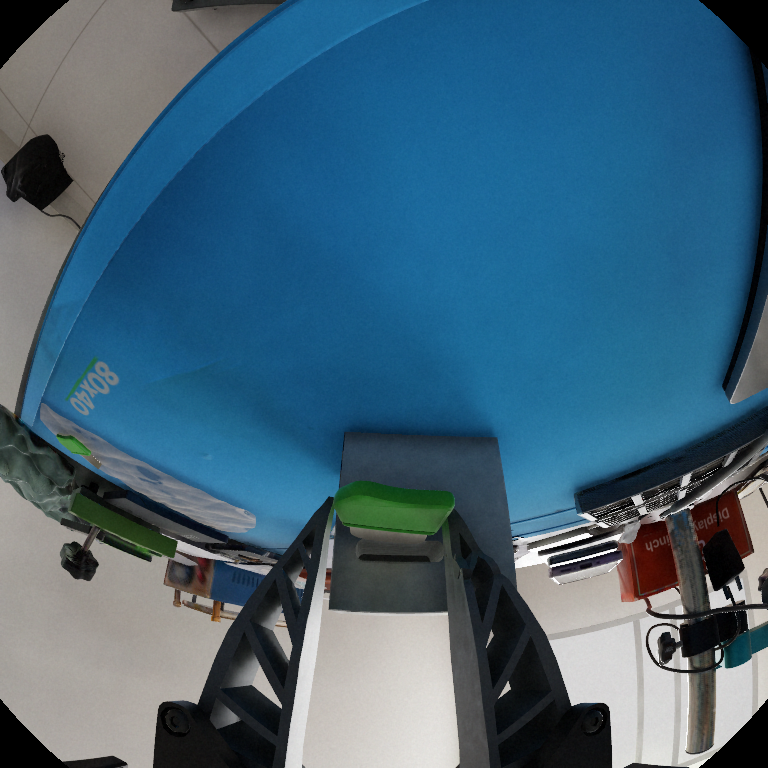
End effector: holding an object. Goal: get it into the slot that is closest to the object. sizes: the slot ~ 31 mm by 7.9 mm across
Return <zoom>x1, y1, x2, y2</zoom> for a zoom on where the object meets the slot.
<zoom>300, 410, 500, 610</zoom>
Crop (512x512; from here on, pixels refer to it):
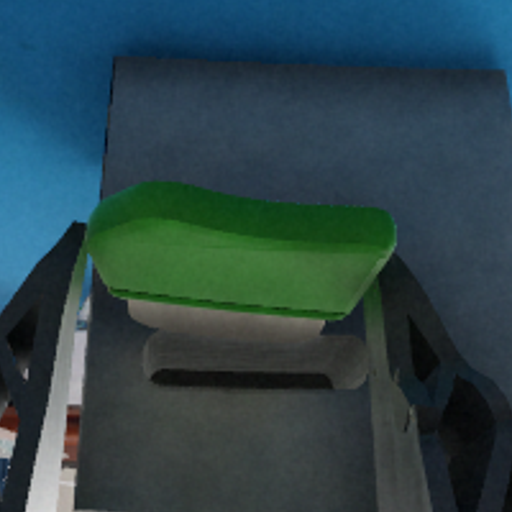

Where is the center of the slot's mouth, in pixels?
[256, 361]

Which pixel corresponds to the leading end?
[223, 336]

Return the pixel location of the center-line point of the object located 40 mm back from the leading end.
[234, 239]

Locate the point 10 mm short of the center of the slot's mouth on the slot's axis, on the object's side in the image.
[264, 345]

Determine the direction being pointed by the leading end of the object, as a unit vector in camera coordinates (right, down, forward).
[-0.02, 0.64, 0.77]

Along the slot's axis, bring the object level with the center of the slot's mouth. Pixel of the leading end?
[222, 337]

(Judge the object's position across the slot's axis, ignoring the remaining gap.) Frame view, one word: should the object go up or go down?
down

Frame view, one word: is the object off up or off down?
up

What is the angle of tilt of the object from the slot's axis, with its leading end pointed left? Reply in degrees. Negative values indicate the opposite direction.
-2

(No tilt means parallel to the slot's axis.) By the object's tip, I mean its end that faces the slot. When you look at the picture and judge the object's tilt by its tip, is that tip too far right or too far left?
The tip is too far right.

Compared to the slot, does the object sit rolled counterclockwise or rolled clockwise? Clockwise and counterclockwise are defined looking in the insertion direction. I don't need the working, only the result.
Clockwise

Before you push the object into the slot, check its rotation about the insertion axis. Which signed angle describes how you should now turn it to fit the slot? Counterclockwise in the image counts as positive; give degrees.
+5°

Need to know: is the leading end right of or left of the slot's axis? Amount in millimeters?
Left, 4.6 mm

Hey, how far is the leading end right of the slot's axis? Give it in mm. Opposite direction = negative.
-4.6

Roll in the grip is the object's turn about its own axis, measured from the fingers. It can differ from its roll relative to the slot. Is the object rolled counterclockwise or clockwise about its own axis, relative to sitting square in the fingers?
Clockwise

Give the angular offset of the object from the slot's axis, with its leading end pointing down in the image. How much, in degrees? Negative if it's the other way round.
0

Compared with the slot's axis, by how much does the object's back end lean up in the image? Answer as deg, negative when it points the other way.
0
